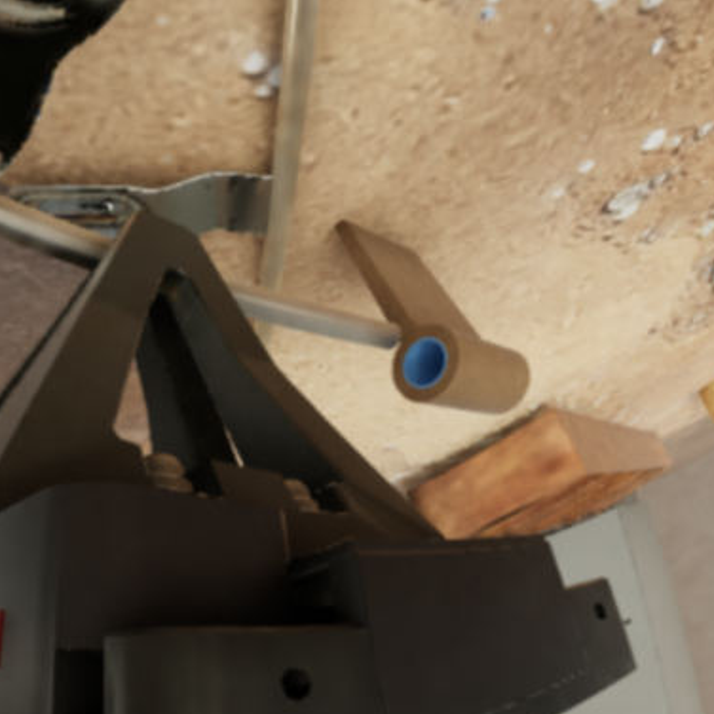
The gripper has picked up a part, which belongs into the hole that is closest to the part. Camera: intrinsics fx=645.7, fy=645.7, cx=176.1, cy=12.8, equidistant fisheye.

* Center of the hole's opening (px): (424, 362)
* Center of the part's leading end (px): (392, 336)
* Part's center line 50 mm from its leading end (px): (253, 302)
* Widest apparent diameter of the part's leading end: 27 px
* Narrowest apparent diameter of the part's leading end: 21 px
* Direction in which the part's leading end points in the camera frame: [0.81, 0.45, 0.37]
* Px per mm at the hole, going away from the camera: 3.0
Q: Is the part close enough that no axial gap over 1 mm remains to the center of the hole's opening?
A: No
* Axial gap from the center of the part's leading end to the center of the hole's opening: 6.3 mm
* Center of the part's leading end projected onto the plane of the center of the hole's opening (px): (405, 340)
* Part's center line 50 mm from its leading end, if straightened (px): (260, 291)
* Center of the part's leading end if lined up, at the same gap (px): (411, 359)
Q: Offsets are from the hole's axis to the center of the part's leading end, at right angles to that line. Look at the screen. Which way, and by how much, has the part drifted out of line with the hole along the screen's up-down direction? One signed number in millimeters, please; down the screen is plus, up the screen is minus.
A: -4.3 mm
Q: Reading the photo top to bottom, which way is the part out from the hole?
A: Toward the top
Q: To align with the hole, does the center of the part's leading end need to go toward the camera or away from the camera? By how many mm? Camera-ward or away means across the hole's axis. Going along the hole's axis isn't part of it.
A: Toward, 8.8 mm
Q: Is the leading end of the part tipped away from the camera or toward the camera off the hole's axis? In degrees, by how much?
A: Toward, 1°
